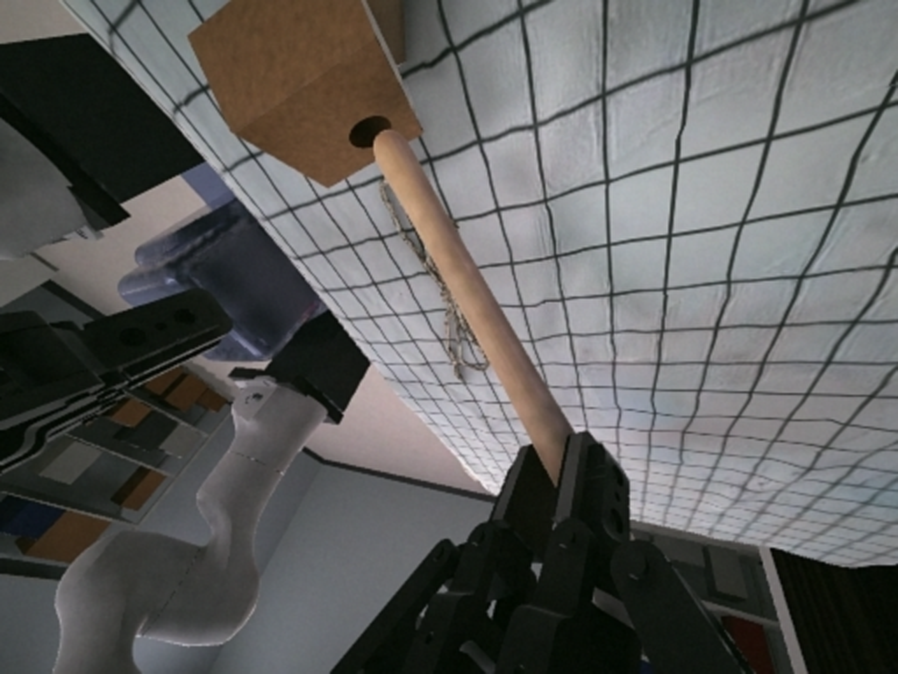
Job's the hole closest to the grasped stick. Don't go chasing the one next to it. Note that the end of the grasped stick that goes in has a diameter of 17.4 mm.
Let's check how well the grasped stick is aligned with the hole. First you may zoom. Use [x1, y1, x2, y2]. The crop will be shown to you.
[260, 0, 530, 270]
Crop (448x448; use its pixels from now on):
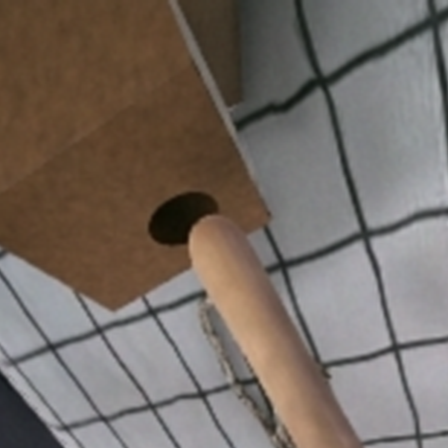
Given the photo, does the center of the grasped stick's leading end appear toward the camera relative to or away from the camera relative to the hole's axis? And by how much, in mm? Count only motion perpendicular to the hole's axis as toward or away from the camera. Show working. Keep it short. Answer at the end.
Leading end at (209, 233), hole at (184, 220)
Gap along the axis ≈ 14.8 mm
Pushed straight in, it lands at (188, 183)
Its miss has a component of 32.3 px toward the camera
Scale that way ≈ 2.27 px/mm
Offset = 32.3 / 2.27 = 14.2 mm
So: 14.2 mm toward
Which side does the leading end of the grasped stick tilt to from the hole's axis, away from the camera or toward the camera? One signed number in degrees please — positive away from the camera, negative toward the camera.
11
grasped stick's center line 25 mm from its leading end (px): (249, 305)
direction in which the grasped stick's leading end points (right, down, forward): [-0.47, -0.87, 0.12]
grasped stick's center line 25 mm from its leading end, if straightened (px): (244, 317)
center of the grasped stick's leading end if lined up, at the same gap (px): (203, 266)
